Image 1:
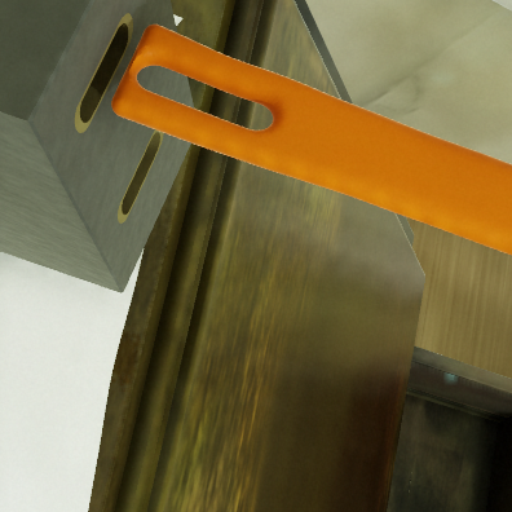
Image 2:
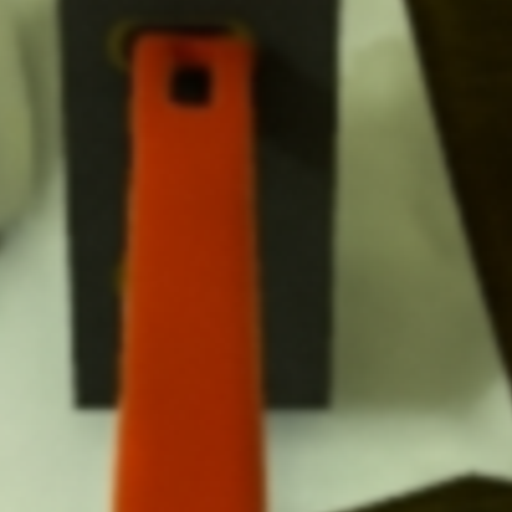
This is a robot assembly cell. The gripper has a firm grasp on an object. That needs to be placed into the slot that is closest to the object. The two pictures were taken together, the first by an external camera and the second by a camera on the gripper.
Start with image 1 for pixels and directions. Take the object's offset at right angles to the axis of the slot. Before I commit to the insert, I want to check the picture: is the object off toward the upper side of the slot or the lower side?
It's off toward the upper side in the picture.
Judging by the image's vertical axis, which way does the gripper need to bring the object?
Down
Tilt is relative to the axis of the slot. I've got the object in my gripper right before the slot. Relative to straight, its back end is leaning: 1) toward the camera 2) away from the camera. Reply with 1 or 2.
2
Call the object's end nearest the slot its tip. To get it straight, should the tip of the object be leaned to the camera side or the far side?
Lean it 10.1° to the far side.
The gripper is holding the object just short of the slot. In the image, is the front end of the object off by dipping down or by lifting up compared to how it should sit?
up
